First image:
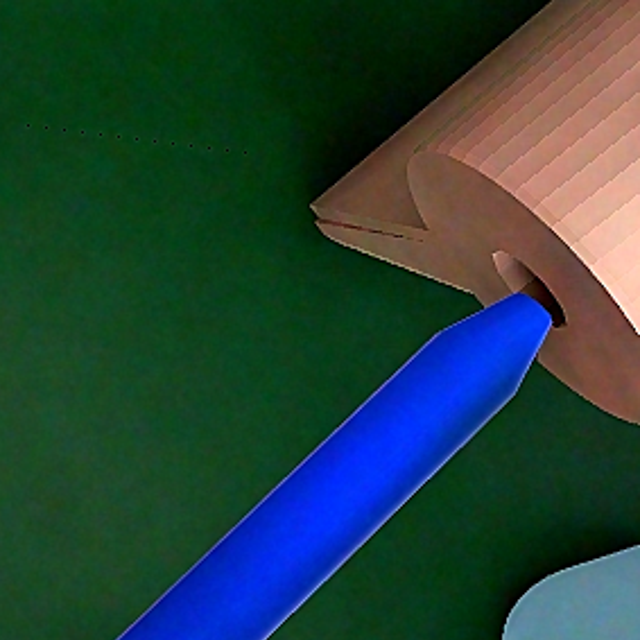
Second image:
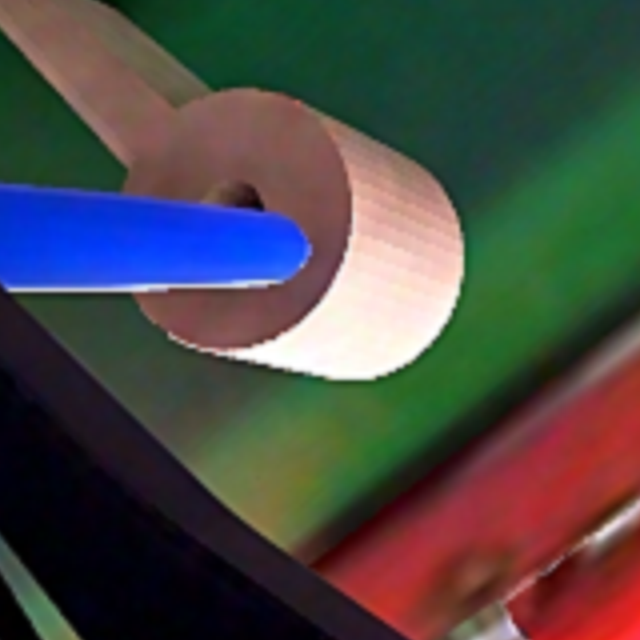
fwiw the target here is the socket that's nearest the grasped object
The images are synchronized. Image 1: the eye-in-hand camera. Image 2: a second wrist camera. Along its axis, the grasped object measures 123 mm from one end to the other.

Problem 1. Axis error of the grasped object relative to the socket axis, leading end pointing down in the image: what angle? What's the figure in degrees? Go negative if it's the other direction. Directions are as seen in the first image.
-7
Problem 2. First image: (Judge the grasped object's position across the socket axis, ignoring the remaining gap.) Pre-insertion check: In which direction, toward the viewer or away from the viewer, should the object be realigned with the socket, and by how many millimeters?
Away from the viewer, 9.3 mm
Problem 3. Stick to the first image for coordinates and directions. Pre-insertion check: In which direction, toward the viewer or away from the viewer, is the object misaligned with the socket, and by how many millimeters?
Toward the viewer, 9.3 mm
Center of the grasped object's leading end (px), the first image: x=533, y=307
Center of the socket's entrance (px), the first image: x=529, y=289
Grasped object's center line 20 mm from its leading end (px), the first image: x=308, y=524
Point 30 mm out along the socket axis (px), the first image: x=194, y=548
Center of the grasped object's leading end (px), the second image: x=295, y=249
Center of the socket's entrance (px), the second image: x=230, y=217
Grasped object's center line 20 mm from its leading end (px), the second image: x=193, y=245
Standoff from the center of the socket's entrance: 2.9 mm
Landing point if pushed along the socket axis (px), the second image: x=308, y=253
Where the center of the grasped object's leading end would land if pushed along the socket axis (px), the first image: x=572, y=277
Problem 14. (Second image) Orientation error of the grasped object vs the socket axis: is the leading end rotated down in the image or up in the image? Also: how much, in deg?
7 degrees up
